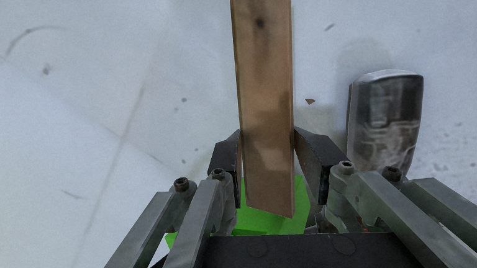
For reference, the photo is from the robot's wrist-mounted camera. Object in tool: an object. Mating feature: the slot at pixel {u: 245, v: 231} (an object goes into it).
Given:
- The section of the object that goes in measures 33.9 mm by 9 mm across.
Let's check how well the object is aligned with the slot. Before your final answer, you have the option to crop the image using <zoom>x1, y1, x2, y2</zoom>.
<zoom>150, 28, 390, 268</zoom>
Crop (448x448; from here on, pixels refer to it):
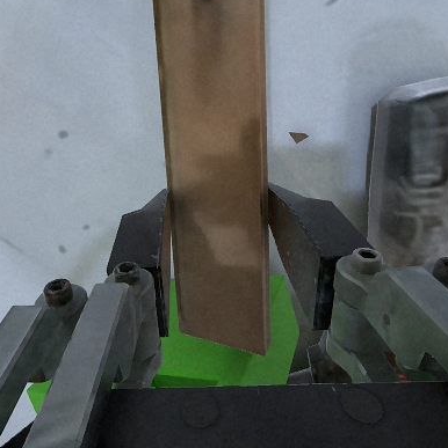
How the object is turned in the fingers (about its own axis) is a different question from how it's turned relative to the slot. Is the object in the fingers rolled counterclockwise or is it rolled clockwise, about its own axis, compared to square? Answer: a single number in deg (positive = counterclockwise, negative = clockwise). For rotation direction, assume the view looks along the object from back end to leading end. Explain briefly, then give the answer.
Across its leading end, its midline runs from (183, 329) to (268, 350)
Square in the fingers, that would run from (179, 341) to (268, 337)
So it's rolled about 26° clockwise
Answer: -26
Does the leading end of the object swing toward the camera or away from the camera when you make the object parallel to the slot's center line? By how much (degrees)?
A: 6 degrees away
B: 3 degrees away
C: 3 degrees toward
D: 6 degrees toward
C
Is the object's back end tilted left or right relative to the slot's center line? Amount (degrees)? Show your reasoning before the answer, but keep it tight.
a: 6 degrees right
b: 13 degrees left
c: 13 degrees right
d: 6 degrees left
Leading end at (223, 339)
50 mm back along its center line: (217, 212)
If it were straight, that would be at (185, 218)
The difference has a component of 31.6 px right
At about 2.81 px/mm, that's 31.6 / 2.81 = 11.2 mm
Its back end leans asin(11.2 / 50) = 13° that way, so its leading end points left
Answer: c
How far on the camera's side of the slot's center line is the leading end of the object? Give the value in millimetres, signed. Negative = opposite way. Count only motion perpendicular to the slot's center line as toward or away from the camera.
7.3
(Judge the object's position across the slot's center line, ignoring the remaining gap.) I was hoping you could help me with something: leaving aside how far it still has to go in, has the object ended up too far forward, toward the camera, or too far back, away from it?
forward
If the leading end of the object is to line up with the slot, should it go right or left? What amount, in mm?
22.1 mm left
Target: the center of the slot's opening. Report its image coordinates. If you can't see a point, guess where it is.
(177, 380)
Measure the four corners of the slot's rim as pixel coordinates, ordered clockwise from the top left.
(149, 368), (221, 375), (211, 395), (137, 384)
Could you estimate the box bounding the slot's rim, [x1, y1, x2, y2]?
[137, 368, 221, 395]
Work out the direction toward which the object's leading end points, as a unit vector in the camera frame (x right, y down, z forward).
[0.08, 0.97, 0.21]
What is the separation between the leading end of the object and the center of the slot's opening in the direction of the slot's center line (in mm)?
15.2
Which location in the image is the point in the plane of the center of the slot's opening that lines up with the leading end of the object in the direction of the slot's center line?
(234, 373)
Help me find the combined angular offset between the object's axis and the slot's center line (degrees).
13
